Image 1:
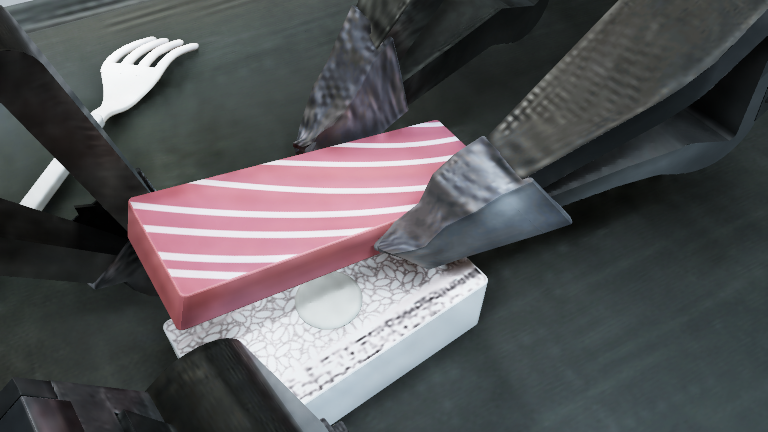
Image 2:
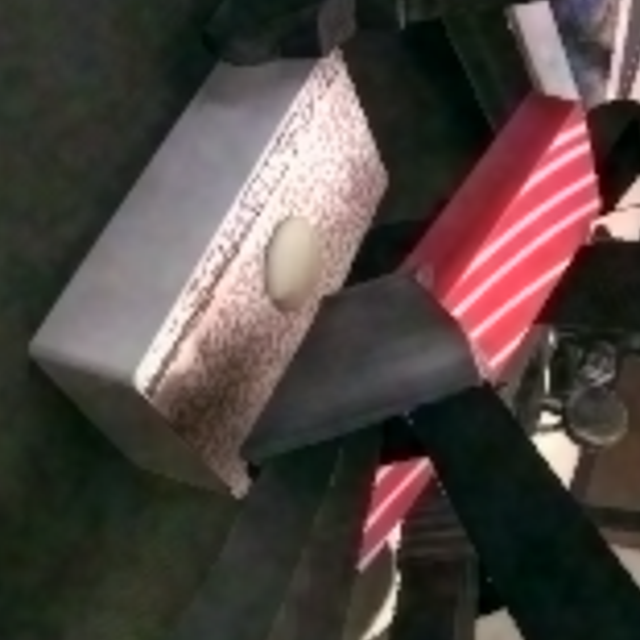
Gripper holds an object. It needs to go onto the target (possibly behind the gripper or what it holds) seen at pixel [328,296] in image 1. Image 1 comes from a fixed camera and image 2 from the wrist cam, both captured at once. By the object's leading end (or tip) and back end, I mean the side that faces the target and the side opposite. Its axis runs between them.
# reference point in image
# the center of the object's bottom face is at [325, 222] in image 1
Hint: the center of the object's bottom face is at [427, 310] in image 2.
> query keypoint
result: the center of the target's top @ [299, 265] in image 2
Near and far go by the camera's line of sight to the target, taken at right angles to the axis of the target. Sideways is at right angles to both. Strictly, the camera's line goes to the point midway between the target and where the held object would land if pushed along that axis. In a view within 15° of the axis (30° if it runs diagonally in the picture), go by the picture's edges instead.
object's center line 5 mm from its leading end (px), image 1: [329, 205]
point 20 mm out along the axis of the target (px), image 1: [323, 245]
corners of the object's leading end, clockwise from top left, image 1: [124, 236], [424, 147], [488, 211], [179, 333]
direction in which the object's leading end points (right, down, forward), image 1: [-0.22, 0.70, 0.68]
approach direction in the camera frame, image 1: [-0.01, 0.63, 0.77]
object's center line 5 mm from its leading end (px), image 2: [455, 320]
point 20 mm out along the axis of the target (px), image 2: [415, 280]
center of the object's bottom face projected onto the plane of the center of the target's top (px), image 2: [299, 292]
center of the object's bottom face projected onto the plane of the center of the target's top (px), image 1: [330, 280]

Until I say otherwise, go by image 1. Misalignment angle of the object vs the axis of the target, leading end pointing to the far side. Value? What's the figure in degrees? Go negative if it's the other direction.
-5

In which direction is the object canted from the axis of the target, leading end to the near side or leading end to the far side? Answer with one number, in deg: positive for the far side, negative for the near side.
-5

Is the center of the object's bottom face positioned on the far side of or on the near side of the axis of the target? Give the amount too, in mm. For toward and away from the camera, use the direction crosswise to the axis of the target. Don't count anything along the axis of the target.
4.4 mm to the far side

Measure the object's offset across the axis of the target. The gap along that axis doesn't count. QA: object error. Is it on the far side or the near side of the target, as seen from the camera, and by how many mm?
Far side, 4.4 mm

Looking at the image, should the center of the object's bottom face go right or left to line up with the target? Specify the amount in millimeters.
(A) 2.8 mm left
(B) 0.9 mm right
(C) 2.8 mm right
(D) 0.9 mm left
D
